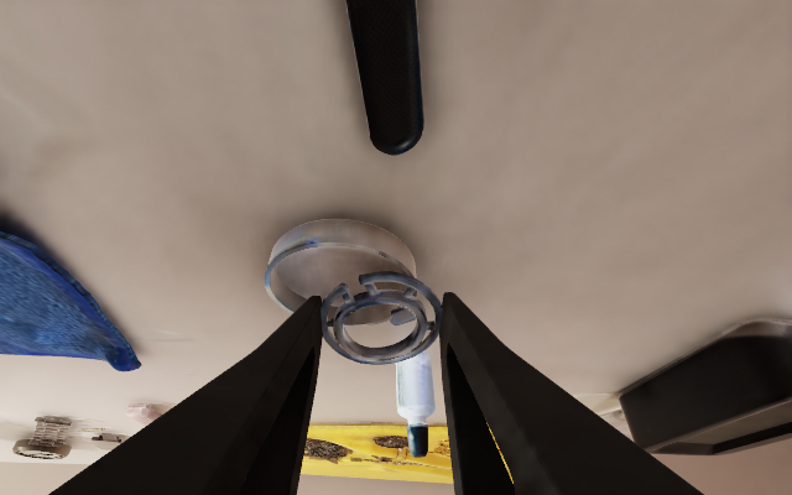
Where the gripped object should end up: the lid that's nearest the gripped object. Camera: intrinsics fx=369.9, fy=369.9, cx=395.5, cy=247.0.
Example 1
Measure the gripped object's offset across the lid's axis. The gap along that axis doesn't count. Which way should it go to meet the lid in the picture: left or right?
Left
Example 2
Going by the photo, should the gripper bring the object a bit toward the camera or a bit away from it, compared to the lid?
A bit toward the camera, 3 mm.
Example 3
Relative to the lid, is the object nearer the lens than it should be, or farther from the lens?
Farther
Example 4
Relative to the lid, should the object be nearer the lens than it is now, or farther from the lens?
Nearer
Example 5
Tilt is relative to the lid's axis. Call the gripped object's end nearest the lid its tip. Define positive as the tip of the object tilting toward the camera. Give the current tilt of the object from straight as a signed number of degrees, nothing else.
-15
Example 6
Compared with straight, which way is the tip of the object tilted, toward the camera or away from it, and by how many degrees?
Away from the camera, 15°
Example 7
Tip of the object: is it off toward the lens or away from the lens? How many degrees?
Away from the lens, 15°
